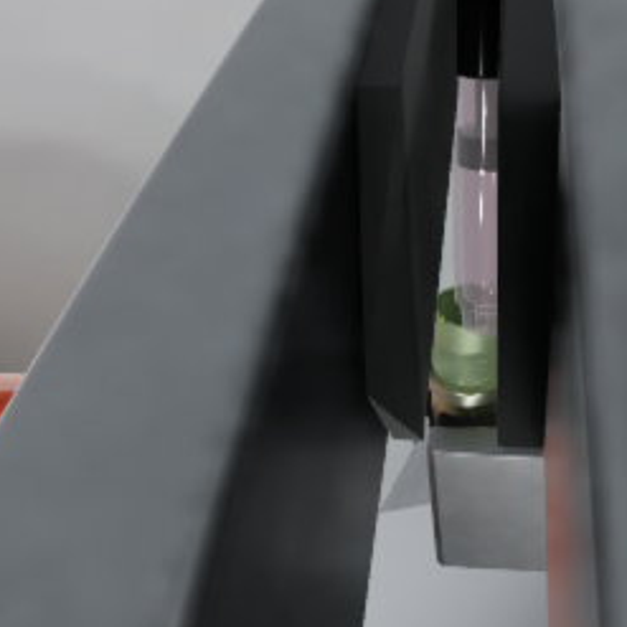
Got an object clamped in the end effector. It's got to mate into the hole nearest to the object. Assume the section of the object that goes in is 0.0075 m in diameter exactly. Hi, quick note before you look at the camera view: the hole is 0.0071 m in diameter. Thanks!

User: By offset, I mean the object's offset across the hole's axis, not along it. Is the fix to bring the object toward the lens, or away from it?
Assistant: Away from the lens, 7 mm.

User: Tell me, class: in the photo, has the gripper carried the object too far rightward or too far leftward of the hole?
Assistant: It has carried it too far rightward.

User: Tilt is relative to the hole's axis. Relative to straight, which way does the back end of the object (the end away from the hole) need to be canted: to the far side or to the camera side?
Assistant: Camera side

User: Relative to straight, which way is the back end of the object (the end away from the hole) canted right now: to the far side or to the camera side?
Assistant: Far side
